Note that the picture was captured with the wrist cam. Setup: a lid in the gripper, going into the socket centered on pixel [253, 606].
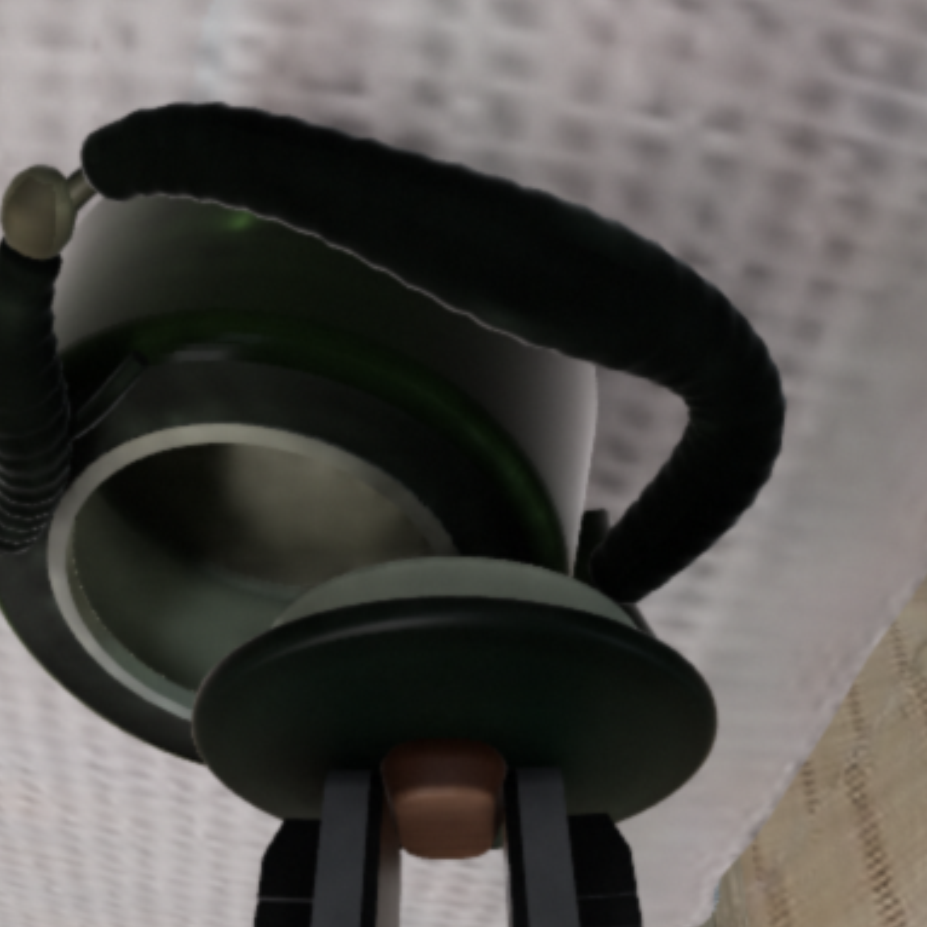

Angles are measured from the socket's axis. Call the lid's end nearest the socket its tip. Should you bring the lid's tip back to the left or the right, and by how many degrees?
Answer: The right, 4°

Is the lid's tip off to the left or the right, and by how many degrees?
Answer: The left, 4°

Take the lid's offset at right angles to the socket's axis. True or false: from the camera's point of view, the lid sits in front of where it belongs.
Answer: True

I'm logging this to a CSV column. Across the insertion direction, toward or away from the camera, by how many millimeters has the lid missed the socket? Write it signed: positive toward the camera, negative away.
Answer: 6.8

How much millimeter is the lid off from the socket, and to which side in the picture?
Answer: 26.8 mm to the right

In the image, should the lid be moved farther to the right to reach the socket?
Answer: No

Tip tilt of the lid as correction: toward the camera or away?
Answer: As correction, the tip should be tilted 11° away from the camera.

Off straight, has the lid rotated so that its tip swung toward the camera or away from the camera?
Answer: Toward the camera

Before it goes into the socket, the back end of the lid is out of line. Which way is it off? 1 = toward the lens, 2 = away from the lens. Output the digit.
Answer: 2
